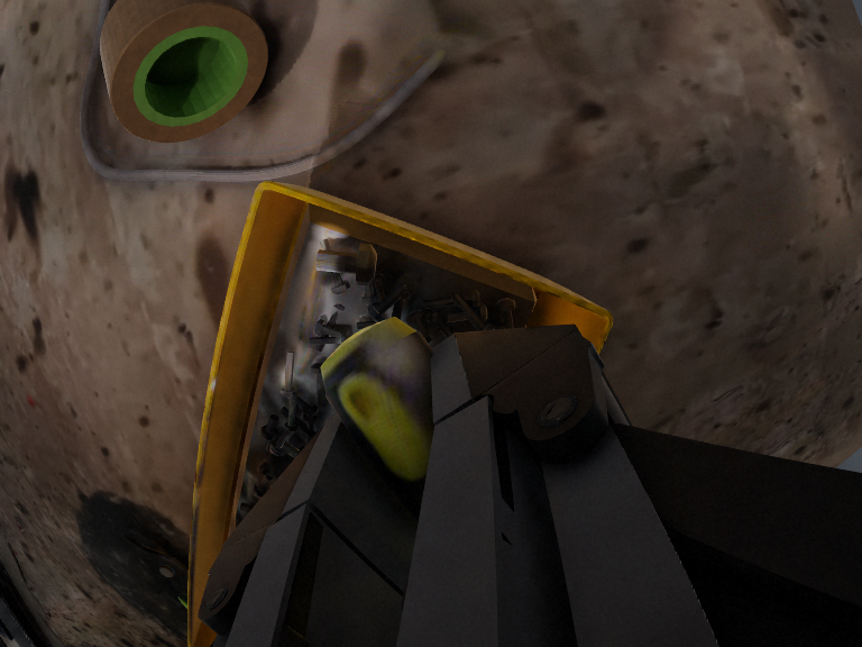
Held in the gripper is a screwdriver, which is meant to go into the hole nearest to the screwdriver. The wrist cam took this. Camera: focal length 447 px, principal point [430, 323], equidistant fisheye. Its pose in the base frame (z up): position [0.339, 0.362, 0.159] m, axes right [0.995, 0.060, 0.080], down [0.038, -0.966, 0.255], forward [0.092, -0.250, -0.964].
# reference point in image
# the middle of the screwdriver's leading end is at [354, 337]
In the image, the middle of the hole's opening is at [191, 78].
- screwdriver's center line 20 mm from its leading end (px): [409, 416]
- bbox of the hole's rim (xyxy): [144, 36, 237, 117]
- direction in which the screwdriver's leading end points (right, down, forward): [-0.57, -0.82, 0.06]
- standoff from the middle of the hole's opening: 80 mm
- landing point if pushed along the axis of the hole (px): [220, 102]
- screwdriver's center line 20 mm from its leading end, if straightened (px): [406, 418]
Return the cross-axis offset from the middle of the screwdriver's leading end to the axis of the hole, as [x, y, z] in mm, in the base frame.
[-3.9, 4.4, 12.5]
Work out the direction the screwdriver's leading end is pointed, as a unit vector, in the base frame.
[-0.59, 0.74, -0.31]
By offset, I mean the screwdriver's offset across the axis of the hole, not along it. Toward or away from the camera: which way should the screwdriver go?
Toward the camera
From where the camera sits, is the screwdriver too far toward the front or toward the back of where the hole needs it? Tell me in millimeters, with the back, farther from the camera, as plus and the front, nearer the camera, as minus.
+13 mm
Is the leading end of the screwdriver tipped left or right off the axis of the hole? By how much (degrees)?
left, 2°
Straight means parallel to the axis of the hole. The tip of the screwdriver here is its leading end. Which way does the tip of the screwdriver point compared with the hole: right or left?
Left
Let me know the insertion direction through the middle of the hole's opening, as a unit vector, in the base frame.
[-0.56, 0.71, -0.43]
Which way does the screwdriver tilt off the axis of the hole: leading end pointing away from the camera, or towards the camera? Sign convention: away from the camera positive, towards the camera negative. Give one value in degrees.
-7
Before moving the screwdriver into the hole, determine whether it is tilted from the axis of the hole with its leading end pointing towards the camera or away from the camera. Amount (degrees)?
towards, 7°
